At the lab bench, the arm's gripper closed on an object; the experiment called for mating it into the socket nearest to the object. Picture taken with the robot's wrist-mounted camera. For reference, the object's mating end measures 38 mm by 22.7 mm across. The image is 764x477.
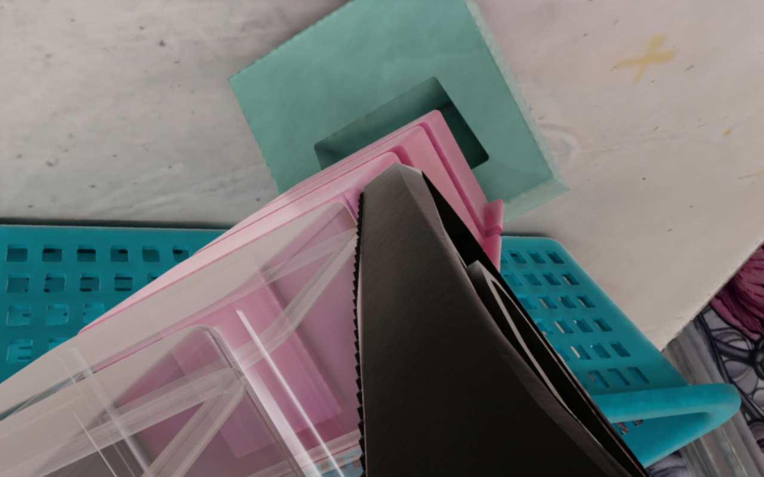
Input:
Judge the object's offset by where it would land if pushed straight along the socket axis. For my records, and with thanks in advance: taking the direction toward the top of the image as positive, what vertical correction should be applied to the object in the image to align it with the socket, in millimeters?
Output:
+8.8 mm
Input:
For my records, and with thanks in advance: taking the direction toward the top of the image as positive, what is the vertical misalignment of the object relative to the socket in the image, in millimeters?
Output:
-8.8 mm
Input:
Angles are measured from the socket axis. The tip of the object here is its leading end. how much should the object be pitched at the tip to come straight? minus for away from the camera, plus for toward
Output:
+12.2°
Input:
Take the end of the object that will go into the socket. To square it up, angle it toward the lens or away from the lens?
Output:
Toward the lens
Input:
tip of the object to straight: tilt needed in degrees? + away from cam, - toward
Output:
-12.2°
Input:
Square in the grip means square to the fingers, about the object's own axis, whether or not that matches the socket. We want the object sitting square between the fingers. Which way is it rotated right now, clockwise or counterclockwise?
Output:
Right now it's rotated clockwise, by 6.1°.
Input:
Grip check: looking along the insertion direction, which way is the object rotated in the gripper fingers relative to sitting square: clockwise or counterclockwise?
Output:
Clockwise
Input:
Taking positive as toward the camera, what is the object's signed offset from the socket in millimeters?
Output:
+10.4 mm
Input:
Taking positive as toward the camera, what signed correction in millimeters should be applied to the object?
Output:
-10.4 mm
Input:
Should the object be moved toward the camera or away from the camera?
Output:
away from the camera
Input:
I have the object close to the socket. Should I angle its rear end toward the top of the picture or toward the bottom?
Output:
Top
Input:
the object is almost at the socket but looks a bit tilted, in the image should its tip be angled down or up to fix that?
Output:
its tip should be angled down.
